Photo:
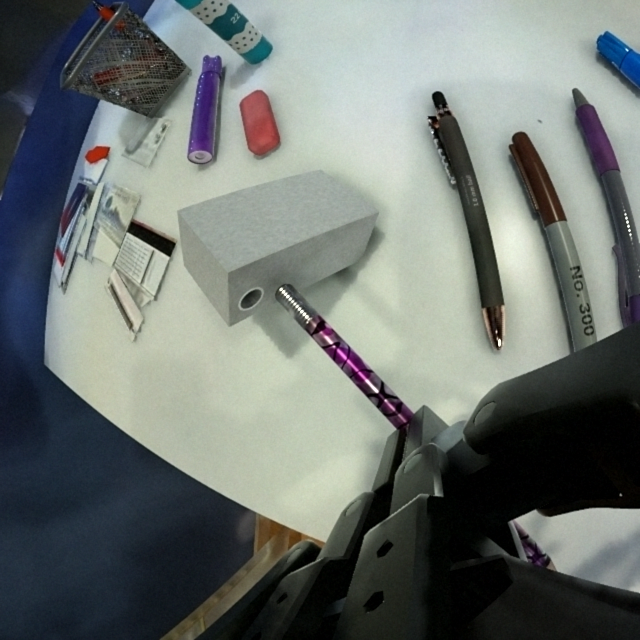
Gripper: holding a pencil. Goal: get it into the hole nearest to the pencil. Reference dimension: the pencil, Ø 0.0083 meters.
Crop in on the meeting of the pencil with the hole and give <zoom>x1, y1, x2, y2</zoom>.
<zoom>220, 220, 340, 340</zoom>
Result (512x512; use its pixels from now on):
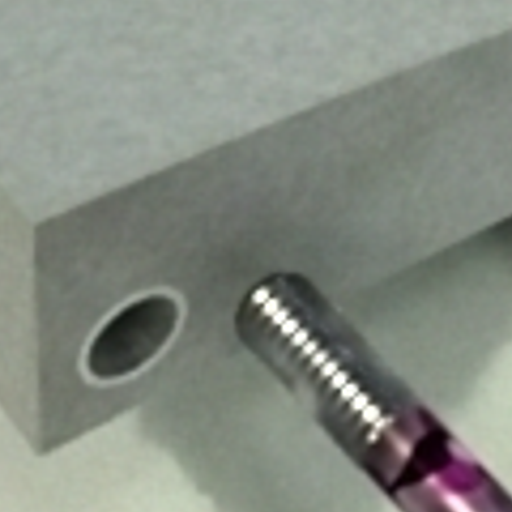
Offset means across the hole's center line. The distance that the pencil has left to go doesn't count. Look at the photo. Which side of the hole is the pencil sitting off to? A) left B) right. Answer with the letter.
B
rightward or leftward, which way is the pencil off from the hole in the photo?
rightward
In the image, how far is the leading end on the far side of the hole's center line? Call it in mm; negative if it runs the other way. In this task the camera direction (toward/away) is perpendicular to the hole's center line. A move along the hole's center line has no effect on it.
4.4
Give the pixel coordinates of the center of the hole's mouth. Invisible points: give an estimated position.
(133, 337)
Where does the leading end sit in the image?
(266, 300)
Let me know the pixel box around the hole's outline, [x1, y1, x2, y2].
[87, 295, 177, 378]
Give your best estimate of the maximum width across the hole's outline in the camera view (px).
110
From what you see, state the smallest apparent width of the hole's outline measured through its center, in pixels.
57
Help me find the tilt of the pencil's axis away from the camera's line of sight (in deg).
61.1
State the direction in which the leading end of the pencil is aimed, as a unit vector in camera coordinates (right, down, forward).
[-0.64, -0.68, 0.35]
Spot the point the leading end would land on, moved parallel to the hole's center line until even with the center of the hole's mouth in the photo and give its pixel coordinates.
(240, 273)
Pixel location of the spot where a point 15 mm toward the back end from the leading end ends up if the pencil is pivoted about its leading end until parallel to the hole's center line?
(369, 411)
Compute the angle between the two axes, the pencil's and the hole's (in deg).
0.2
